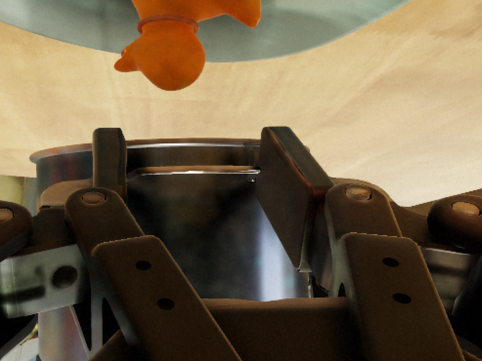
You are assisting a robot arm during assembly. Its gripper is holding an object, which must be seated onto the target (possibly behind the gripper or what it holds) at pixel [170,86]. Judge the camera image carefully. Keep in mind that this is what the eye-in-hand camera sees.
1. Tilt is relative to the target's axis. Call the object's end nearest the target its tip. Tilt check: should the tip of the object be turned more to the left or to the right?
right

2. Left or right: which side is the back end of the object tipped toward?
Right

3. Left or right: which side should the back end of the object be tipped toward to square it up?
Left

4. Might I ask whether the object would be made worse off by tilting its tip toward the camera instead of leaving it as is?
Yes

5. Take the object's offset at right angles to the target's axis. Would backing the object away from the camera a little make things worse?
Yes

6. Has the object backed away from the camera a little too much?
Yes
